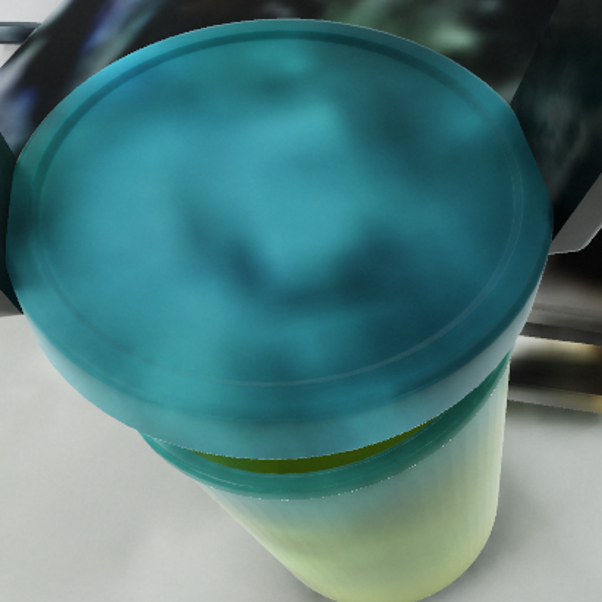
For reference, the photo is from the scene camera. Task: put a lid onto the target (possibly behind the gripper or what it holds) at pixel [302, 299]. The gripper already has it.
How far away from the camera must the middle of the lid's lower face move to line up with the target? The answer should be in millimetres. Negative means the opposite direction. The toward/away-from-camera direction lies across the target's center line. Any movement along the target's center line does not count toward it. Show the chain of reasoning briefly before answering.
Leading end at (275, 231), target at (302, 299)
Gap along the axis ≈ 19.7 mm
Pushed straight on, it lands at (306, 312)
Its miss has a component of 13.7 px towards the camera
Scale that way ≈ 4.93 px/mm
Offset = 13.7 / 4.93 = 2.8 mm
Final answer: 2.8
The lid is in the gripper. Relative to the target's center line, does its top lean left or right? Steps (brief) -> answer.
Leading end at (275, 231)
10 mm back along its center line: (272, 180)
If it were straight, that would be at (256, 182)
The difference has a component of 16.2 px right
At about 7.63 px/mm, that's 16.2 / 7.63 = 2.1 mm
Its top leans asin(2.1 / 10) = 12° that way, so its leading end points left
Final answer: right
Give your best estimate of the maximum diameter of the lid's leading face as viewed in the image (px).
521 px
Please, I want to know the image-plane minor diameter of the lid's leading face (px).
390 px
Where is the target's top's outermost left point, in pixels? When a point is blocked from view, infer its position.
(108, 374)
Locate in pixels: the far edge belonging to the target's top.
(251, 166)
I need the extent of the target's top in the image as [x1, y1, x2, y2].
[108, 147, 519, 492]
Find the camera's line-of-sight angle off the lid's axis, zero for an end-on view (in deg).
42°
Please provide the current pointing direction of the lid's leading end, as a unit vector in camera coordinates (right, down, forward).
[0.06, 0.59, 0.80]
